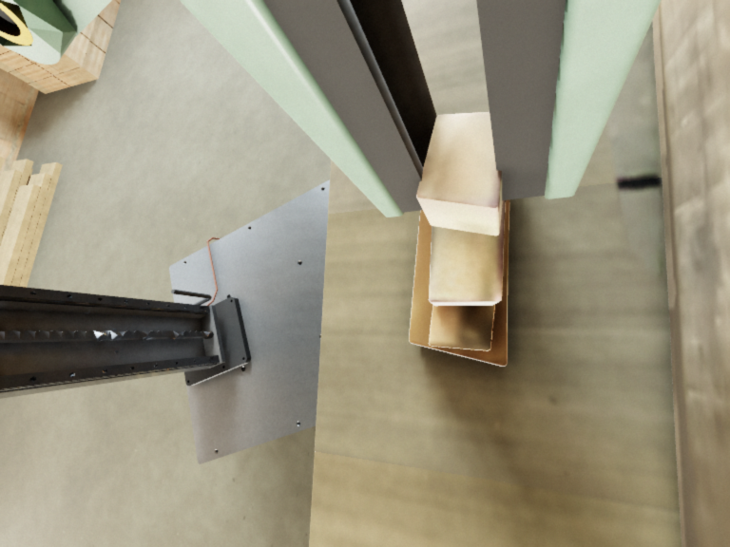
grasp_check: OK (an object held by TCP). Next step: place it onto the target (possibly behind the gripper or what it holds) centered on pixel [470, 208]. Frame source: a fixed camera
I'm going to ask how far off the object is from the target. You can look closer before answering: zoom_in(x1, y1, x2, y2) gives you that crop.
zoom_in(310, 70, 650, 410)
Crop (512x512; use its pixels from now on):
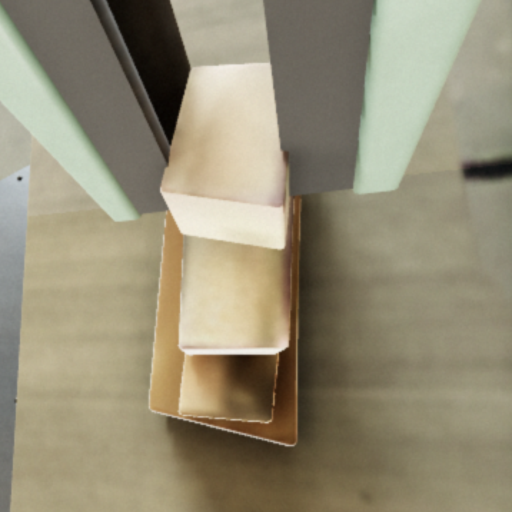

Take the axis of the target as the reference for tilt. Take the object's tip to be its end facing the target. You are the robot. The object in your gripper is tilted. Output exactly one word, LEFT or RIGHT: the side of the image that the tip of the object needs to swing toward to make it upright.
LEFT

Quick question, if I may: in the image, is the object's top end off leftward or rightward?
It is off 10° leftward.

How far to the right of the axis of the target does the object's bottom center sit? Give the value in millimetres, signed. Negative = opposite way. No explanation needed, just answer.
-0.1

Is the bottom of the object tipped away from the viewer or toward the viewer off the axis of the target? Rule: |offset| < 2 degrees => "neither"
toward

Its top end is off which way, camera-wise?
Away from the camera.
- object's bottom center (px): [242, 183]
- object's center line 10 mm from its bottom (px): [230, 140]
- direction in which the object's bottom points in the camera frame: [0.46, 0.32, 0.83]
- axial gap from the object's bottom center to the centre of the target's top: 8.7 mm
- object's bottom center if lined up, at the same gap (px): [242, 184]
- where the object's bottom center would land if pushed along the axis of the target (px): [240, 207]
